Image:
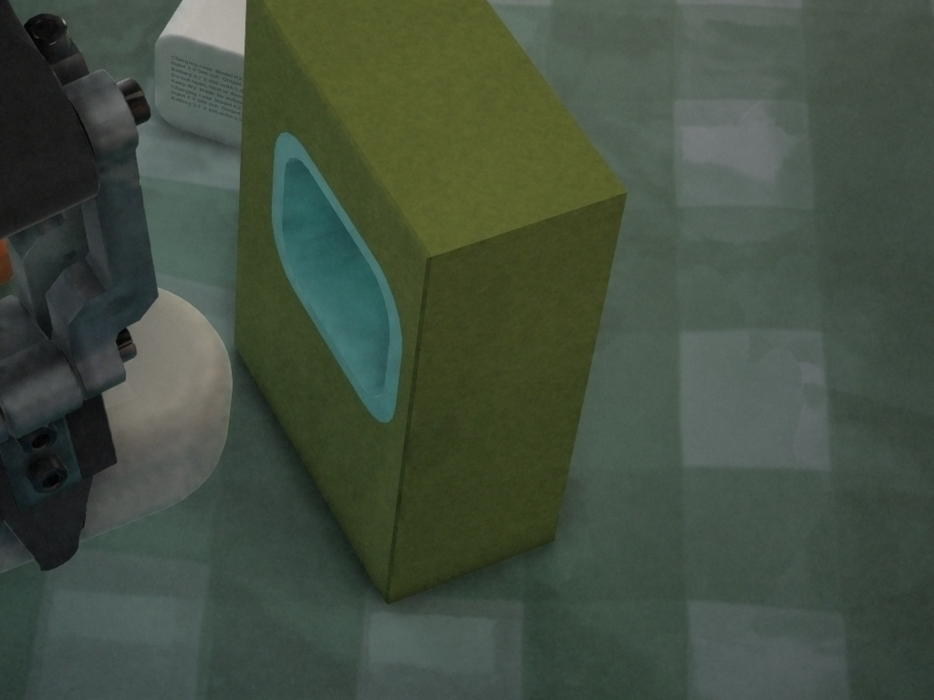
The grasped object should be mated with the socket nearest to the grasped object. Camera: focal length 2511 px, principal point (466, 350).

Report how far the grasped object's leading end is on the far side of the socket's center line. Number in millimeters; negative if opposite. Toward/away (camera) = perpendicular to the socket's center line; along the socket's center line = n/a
-27.7
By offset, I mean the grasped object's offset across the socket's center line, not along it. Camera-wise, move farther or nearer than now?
Farther
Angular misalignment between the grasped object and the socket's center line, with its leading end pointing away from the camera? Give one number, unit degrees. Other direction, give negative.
4.7
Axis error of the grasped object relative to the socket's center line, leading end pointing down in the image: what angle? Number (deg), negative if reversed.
-1.2
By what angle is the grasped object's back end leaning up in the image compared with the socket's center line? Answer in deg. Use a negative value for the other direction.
-1.2
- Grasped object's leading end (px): (216, 362)
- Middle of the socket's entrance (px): (333, 277)
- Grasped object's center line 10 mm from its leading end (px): (162, 382)
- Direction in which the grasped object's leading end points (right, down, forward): [0.84, -0.32, 0.43]
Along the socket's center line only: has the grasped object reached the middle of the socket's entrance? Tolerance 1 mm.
No
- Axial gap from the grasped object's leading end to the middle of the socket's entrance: 33.3 mm
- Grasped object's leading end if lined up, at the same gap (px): (161, 334)
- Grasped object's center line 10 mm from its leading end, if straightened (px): (160, 381)
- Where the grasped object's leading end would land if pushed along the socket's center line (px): (397, 301)
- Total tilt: 4.8°
